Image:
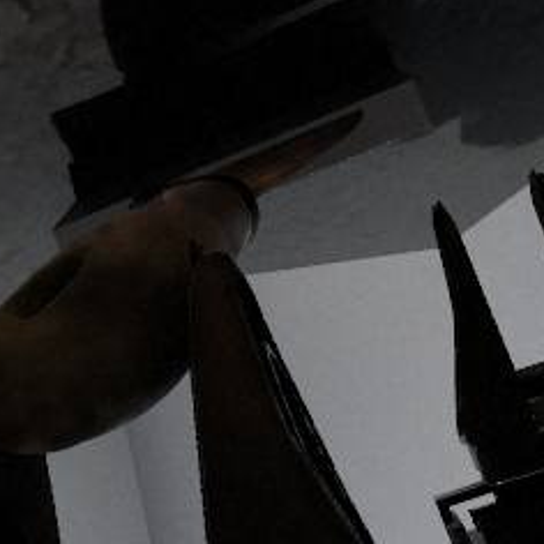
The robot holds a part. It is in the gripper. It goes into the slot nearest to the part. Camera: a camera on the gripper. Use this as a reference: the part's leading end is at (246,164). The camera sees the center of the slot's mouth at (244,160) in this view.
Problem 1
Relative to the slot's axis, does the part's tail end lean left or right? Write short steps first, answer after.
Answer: Leading end at (246,164)
50 mm back along its center line: (225,190)
If it were straight, that would be at (243,201)
The difference has a component of 18.4 px left
At about 4.02 px/mm, that's 18.4 / 4.02 = 4.6 mm
Its tail end leans asin(4.6 / 50) = 5° that way, so its leading end points right
Answer: left
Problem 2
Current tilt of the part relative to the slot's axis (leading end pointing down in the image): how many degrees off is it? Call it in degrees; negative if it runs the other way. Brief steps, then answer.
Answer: Leading end at (246,164)
50 mm back along its center line: (225,190)
If it were straight, that would be at (243,201)
The difference has a component of 10.9 px up in the image
At about 3.94 px/mm, that's 10.9 / 3.94 = 2.8 mm
Its tail end leans asin(2.8 / 50) = 3° that way, so its leading end points down in the image
Answer: 3
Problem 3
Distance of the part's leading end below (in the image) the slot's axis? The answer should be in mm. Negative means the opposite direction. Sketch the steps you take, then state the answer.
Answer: Leading end at (246,164), slot at (244,160)
Gap along the axis ≈ 3.6 mm
Pushed straight in, it lands at (246,161)
Its miss has a component of 1.3 px down in the image
Scale that way ≈ 3.24 px/mm
Offset = 1.3 / 3.24 = 0.4 mm
Answer: 0.4
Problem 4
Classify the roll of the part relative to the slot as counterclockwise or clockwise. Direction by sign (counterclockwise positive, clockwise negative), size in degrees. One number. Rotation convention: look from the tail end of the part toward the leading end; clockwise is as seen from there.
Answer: 2
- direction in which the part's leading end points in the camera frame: [0.16, -0.05, 0.99]
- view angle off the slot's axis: 11°
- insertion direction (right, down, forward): [0.07, -0.10, 0.99]
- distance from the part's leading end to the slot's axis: 0.7 mm
